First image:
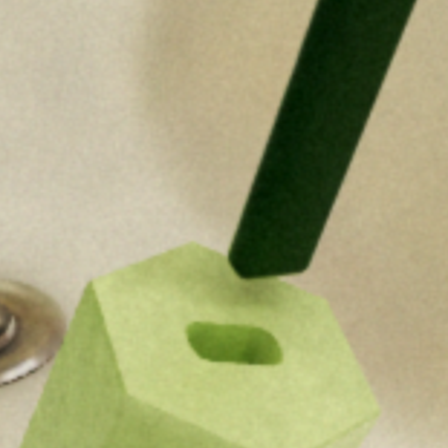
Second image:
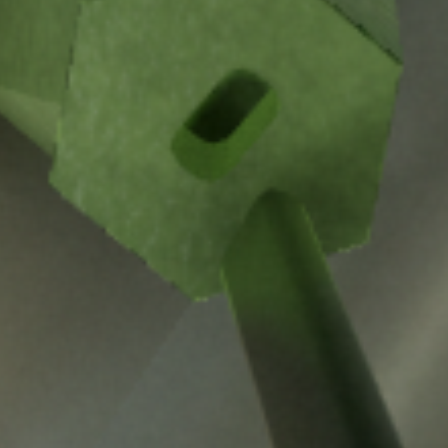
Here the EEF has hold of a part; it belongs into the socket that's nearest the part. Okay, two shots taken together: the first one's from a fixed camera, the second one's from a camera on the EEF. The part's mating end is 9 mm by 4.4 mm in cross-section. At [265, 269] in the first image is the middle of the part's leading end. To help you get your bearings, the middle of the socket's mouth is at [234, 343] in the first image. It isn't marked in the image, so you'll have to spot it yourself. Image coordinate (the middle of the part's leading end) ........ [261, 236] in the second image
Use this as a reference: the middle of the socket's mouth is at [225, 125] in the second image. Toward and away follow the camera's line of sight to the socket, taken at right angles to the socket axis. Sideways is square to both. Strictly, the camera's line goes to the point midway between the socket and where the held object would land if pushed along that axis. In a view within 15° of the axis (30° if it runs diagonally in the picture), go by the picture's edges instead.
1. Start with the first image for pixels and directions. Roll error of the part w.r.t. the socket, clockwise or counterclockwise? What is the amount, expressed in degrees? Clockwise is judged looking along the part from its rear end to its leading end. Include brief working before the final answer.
Across its leading end, its midline runs from [227, 273] to [301, 266]
Matched to the socket, that would run from [224, 268] to [305, 271]
So it's rolled about 11° counterclockwise
Final answer: 11° counterclockwise
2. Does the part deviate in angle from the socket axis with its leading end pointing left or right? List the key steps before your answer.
Leading end at [265, 269]
20 mm back along its center line: [327, 105]
If it were straight, that would be at [346, 113]
The difference has a component of 20.2 px left
At about 10.81 px/mm, that's 20.2 / 10.81 = 1.9 mm
Its rear end leans asin(1.9 / 20) = 5° that way, so its leading end points right
Final answer: Right
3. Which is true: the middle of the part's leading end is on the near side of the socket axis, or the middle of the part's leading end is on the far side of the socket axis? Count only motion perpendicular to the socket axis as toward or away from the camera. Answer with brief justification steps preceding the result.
The first image: leading end at [265, 269], socket at [234, 343]
The second image: leading end at [261, 236], socket at [225, 125]
Let g be the gap along the axis, d the offset away from the first image's camera, and s the offset to the right in the first image
s ≈ -0.7 mm
In the first image it looks 8.2 mm out along the axis: 0.79 g + 0.61 d = 8.2
In the second image it looks 8.8 mm out along the axis: 0.22 g + 0.91 d + 0.34 s = 8.8
Solving: g = 3.3 mm, d = 9.1 mm
Final answer: Far side
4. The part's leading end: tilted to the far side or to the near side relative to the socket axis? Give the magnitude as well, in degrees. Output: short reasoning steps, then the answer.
If it were straight, the part would be seen about 55° from end-on
It's seen about 56° from end-on
Its rear end leans 56 - 55 = 1° to the far side, so its leading end points to the near side
Final answer: 1° to the near side
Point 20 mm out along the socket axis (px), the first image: [316, 188]
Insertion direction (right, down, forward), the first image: [-0.28, 0.75, 0.60]
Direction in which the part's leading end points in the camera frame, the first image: [-0.20, 0.79, 0.58]
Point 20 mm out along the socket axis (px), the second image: [219, 181]
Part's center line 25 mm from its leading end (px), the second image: [286, 310]
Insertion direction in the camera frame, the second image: [-0.07, -0.33, 0.94]
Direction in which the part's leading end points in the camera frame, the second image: [-0.16, -0.30, 0.94]
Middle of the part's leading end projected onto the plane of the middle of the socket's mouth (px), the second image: [261, 227]
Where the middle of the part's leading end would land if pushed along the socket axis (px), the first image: [253, 292]
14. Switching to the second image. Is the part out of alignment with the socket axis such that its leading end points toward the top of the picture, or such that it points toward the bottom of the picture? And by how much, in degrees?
1° down
